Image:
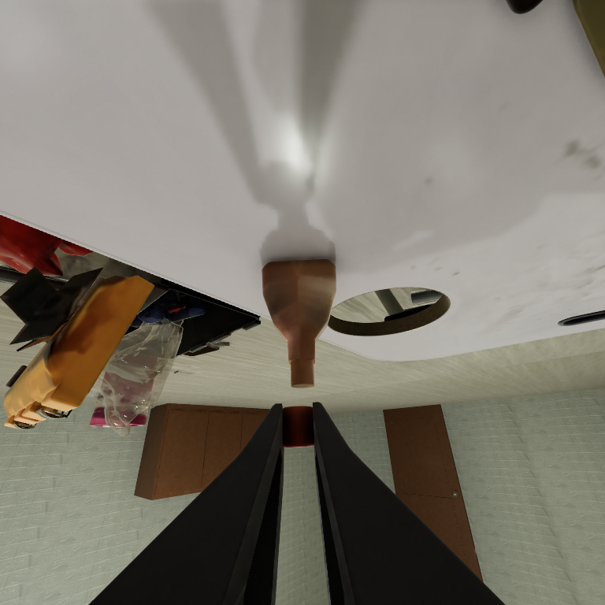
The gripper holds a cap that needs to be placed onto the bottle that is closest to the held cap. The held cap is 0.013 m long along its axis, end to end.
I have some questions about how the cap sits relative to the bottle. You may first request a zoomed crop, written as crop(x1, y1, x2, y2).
crop(270, 380, 370, 480)
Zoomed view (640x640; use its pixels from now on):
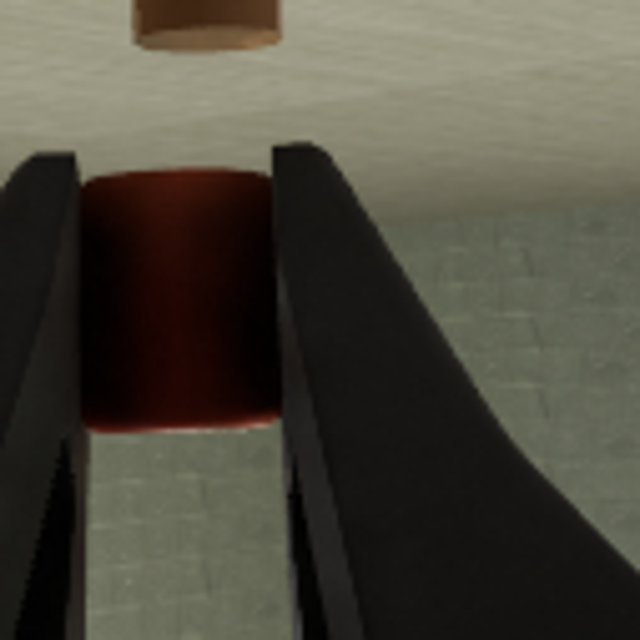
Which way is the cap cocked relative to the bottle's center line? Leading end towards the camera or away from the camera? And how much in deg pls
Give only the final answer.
0 degrees
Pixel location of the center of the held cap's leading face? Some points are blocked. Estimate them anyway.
(175, 177)
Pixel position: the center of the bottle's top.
(208, 40)
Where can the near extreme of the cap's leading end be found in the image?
(174, 165)
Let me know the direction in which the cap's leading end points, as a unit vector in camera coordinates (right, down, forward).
[-0.04, -0.89, 0.45]
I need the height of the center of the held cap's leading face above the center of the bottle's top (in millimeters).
7.6 mm
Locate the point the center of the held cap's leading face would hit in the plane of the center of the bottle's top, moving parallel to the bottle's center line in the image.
(172, 46)
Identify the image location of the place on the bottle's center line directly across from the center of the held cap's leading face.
(213, 173)
